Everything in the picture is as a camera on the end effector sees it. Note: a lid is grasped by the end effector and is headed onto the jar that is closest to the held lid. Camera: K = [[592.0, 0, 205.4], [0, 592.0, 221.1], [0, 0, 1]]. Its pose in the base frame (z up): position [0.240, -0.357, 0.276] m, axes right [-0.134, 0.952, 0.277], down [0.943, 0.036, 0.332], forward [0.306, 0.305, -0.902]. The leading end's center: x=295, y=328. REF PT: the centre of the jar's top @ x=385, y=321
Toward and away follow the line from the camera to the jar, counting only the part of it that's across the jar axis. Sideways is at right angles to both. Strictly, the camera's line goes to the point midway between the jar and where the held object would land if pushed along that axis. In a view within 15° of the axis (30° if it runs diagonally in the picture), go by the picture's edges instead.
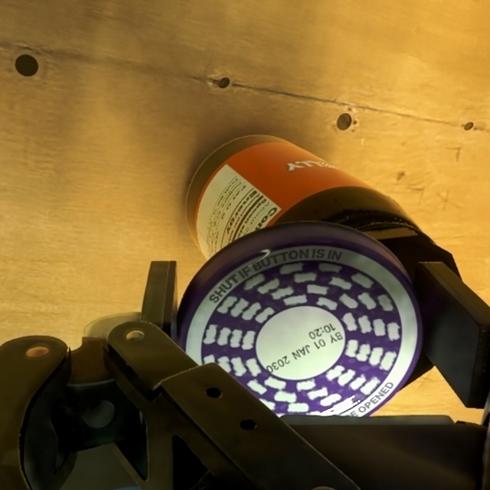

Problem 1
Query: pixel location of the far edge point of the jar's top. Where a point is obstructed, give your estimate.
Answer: x=430, y=369

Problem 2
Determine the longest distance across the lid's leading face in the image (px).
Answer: 242

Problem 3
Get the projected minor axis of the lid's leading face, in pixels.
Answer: 196

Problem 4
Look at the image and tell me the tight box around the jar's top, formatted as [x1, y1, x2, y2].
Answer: [301, 234, 464, 400]

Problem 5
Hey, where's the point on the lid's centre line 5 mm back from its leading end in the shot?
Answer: x=299, y=339

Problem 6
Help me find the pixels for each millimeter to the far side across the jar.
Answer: 2.3

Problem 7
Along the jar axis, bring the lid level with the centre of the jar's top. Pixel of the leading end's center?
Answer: x=276, y=305

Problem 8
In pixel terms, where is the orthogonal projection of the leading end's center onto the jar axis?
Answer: x=410, y=343

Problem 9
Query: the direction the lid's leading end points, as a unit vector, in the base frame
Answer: [-0.12, 0.22, -0.97]

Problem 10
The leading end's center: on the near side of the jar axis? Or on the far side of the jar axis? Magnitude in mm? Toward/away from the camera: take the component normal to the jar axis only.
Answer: 34.5 mm to the near side

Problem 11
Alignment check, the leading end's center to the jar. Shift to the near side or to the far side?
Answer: far side

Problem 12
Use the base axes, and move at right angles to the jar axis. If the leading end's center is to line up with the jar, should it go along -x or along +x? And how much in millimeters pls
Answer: 6.0 mm +x

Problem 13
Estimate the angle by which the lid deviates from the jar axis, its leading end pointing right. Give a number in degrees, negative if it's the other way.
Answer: 13

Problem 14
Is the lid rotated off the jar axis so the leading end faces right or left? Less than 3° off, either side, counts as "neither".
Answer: right

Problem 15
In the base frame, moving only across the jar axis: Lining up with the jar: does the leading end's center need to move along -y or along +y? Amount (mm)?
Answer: 39.7 mm +y

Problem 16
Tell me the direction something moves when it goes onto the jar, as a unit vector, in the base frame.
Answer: [0.00, 0.00, -1.00]
